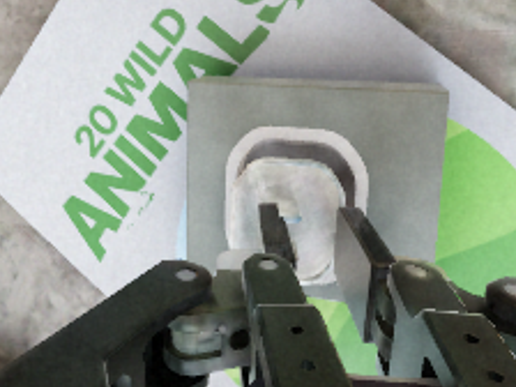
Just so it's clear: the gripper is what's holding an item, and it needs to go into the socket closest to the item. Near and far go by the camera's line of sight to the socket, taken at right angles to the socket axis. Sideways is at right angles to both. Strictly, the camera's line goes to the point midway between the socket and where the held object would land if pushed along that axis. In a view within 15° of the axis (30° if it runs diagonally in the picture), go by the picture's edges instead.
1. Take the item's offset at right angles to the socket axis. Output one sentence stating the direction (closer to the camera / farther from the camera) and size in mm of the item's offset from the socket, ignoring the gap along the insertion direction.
The item is 3.6 mm farther from the camera.

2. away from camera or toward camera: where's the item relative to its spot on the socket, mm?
away from camera, 3.6 mm

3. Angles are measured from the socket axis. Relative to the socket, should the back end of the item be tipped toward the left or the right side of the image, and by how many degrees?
Toward the left side, 13 degrees
